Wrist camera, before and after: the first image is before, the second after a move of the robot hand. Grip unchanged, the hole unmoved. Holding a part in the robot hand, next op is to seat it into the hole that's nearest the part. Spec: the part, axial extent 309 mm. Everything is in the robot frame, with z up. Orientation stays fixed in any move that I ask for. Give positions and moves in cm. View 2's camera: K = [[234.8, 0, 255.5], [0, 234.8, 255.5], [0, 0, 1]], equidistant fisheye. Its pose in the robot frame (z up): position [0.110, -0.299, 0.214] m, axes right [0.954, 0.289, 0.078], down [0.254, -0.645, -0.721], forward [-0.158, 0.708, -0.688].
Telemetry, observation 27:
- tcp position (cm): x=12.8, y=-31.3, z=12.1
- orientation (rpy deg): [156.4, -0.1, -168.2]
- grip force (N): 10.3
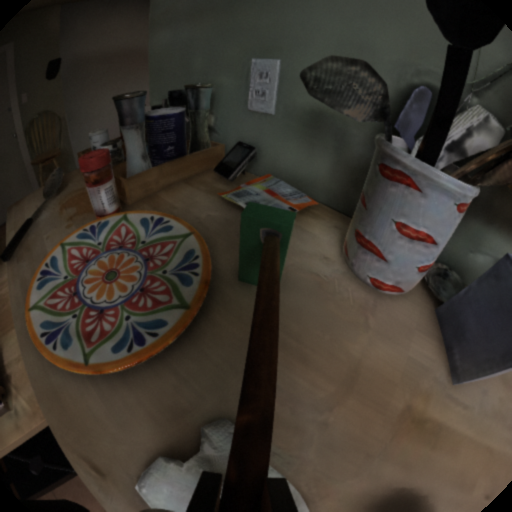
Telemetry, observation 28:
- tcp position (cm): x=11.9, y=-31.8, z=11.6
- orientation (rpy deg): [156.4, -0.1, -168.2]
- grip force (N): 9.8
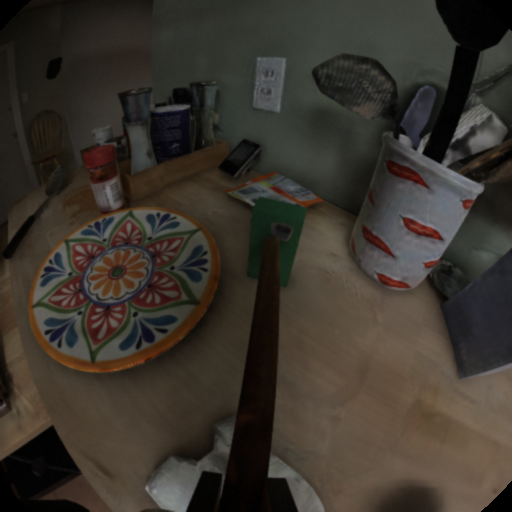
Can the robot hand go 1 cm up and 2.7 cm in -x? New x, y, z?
x=9.2, y=-31.8, z=12.6
